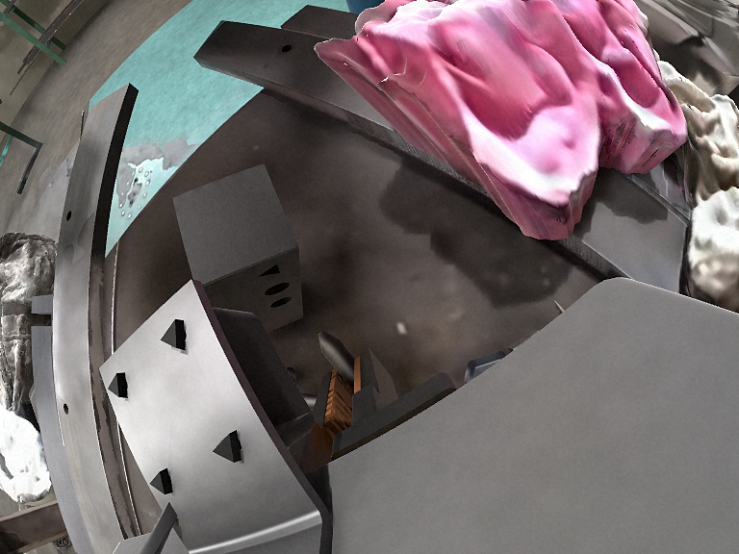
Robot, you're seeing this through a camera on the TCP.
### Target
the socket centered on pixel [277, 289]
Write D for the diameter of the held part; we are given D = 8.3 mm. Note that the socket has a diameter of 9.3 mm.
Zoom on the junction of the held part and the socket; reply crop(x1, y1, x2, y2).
crop(210, 240, 380, 410)
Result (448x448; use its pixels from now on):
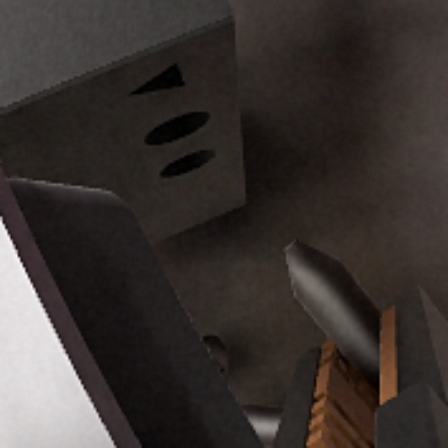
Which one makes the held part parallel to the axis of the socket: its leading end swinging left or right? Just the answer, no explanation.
right
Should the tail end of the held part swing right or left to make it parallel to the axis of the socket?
left
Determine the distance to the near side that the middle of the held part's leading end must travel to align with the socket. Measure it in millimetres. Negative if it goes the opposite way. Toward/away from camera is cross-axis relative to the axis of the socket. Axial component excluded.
16.0
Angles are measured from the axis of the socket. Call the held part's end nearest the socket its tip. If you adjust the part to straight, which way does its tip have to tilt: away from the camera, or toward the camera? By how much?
Away from the camera, 19 degrees
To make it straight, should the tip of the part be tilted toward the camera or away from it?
The tip should be tilted 19° away from the camera.
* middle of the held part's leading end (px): (291, 244)
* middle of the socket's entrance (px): (177, 128)
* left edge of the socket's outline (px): (144, 142)
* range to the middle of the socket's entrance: 11.6 cm
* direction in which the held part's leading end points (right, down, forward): [-0.58, -0.80, -0.15]
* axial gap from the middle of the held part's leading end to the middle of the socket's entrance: 17.5 mm
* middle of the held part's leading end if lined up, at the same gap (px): (230, 253)
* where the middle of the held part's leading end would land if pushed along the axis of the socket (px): (243, 136)
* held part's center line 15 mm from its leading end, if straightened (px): (336, 340)
